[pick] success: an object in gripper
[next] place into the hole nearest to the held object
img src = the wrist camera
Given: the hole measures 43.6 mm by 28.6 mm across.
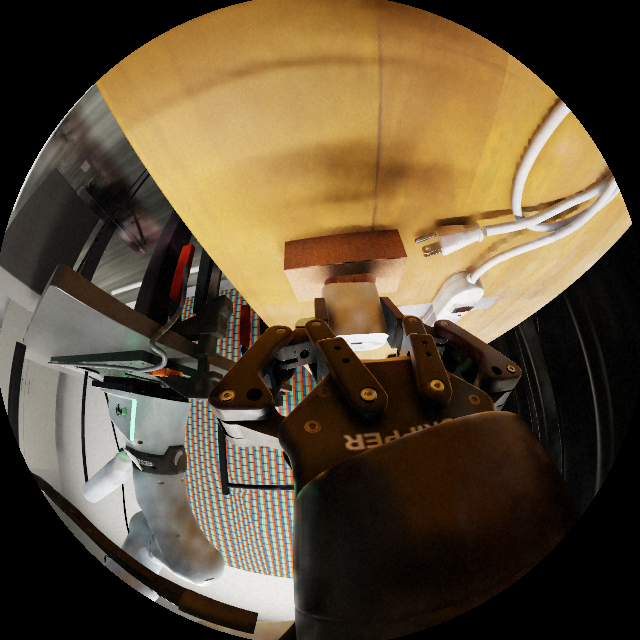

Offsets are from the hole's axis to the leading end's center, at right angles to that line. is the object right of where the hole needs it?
no

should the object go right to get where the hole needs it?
yes

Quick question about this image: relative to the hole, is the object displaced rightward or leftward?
It's displaced leftward.

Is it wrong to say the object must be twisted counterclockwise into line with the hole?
No

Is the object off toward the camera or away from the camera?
toward the camera

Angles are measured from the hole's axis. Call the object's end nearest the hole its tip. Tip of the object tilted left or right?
Left

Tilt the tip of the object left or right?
Right

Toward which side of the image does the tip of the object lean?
Left

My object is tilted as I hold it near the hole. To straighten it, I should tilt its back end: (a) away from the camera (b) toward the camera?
a
